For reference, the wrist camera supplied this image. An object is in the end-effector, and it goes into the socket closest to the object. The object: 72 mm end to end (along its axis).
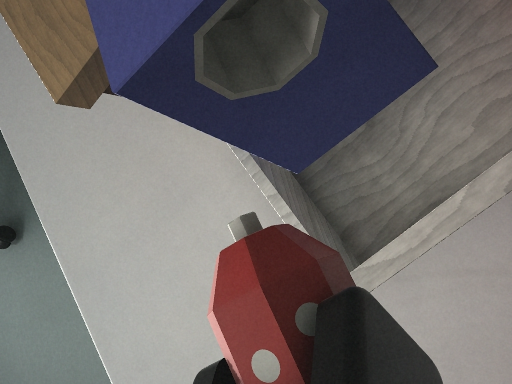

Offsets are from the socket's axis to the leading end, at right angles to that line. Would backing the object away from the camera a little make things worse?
Yes

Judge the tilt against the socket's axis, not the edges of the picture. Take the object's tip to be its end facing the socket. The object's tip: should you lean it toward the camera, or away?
away

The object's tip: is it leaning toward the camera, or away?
toward

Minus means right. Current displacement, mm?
16.1 mm
